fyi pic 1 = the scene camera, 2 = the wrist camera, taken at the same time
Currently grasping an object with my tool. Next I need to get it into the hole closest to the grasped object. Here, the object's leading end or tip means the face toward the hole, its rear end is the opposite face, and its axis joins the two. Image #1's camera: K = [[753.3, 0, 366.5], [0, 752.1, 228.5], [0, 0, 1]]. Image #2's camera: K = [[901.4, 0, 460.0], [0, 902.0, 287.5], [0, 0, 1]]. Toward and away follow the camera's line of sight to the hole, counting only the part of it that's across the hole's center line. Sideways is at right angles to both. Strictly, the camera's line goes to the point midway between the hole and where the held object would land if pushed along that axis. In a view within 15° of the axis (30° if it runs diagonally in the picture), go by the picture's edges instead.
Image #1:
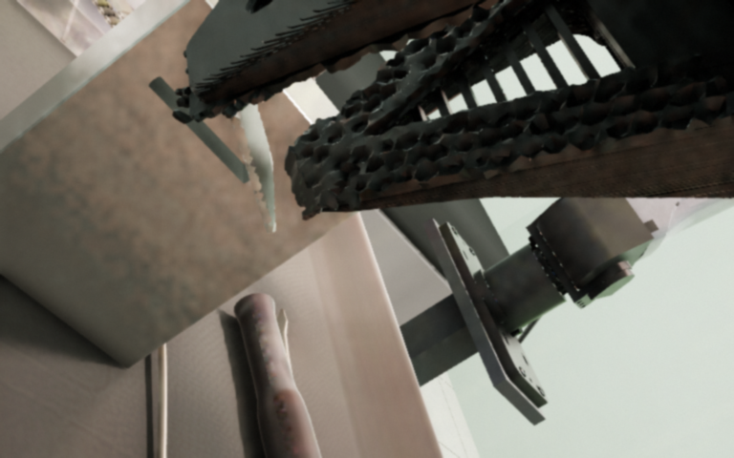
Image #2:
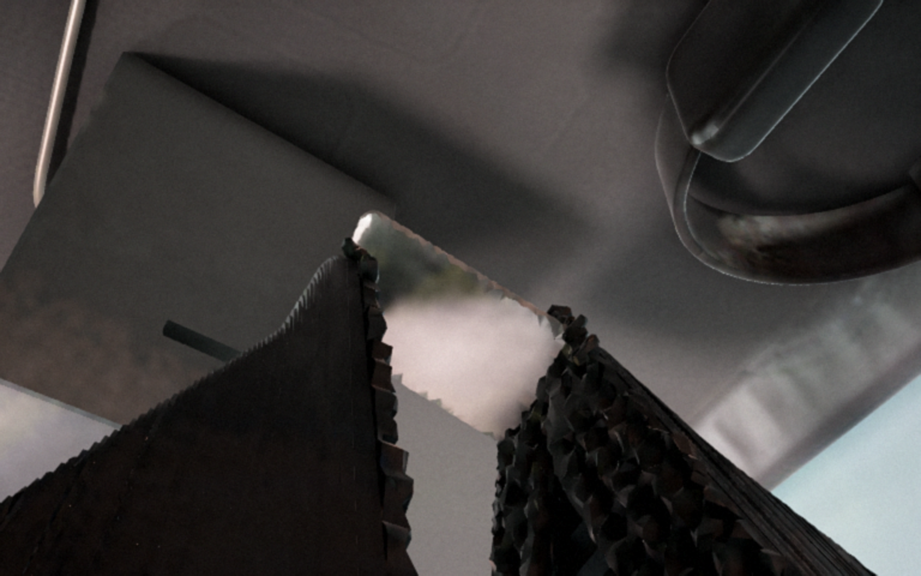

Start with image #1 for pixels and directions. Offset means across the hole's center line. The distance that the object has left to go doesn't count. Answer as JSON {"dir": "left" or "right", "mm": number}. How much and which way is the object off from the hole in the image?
{"dir": "right", "mm": 9.0}
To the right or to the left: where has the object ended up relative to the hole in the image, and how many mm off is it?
To the right, 9.0 mm
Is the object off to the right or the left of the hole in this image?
The right
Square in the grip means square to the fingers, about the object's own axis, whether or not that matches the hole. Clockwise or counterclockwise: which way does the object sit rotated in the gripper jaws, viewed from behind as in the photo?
Clockwise
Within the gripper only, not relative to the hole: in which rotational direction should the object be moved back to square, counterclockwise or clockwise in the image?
Counterclockwise
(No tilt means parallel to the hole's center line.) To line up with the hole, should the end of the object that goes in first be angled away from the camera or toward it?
away
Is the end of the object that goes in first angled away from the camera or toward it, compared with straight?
toward
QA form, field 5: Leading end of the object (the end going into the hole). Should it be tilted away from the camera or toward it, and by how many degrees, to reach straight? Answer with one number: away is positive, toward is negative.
16°
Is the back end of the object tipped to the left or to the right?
right
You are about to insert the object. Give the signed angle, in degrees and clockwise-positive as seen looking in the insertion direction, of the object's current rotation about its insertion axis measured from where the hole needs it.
+27°
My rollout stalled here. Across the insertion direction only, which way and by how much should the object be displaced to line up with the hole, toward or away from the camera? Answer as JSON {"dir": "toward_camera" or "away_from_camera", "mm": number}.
{"dir": "away_from_camera", "mm": 22.4}
